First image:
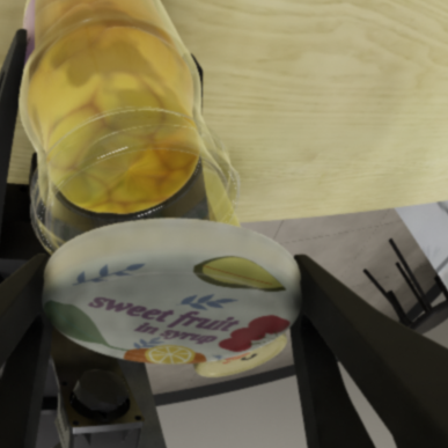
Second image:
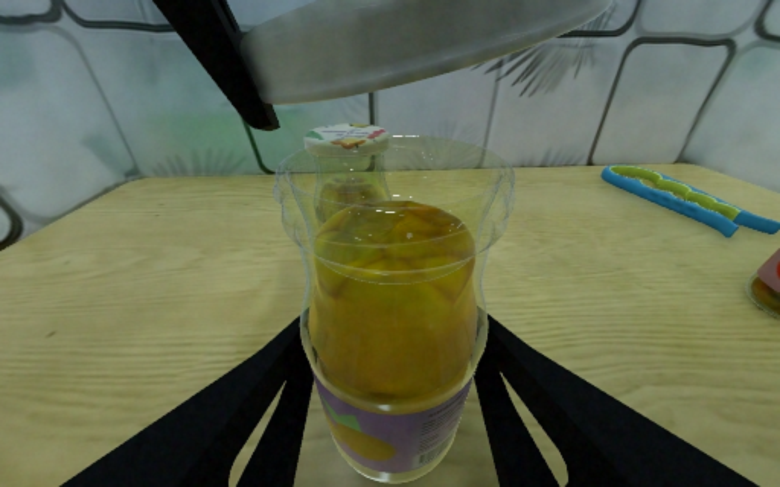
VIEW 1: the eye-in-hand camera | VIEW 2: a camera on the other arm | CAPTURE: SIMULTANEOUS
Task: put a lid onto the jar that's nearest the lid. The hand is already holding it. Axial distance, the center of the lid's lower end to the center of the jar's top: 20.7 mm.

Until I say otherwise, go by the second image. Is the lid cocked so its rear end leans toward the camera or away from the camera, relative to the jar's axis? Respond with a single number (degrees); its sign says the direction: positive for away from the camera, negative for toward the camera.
-6
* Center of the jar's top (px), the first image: (141, 222)
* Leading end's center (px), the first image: (172, 291)
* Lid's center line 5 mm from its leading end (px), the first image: (171, 310)
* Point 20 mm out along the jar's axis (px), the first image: (158, 288)
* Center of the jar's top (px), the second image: (394, 158)
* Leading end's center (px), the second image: (413, 49)
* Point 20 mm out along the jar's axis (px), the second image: (395, 54)
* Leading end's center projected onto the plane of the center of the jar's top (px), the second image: (409, 158)
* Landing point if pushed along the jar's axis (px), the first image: (152, 223)

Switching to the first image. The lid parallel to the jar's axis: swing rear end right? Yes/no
Yes
